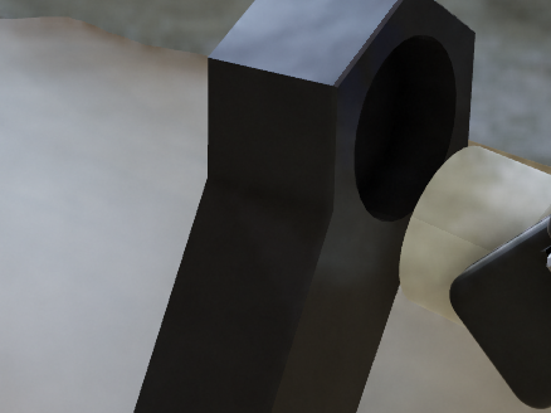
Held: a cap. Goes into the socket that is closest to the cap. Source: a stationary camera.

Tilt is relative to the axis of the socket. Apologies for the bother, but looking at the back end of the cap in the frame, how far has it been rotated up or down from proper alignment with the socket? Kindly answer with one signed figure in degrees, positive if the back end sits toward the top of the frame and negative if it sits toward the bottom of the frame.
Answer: -8°
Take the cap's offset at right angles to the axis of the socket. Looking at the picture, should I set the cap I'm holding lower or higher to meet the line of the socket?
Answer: higher
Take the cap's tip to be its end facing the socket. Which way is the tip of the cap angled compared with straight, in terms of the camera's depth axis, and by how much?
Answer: Toward the camera, 2°
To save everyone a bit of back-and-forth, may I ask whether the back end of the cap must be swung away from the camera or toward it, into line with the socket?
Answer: Toward
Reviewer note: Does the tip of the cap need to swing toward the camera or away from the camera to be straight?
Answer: The tip needs to swing 2° away from the camera.
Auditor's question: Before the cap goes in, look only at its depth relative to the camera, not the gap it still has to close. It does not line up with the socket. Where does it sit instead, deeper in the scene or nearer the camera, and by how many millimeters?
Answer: Deeper in the scene, 2 mm
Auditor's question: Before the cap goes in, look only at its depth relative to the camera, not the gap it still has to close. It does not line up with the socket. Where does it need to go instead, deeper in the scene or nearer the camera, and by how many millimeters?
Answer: Nearer the camera, 2 mm
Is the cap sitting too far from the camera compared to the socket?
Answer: Yes
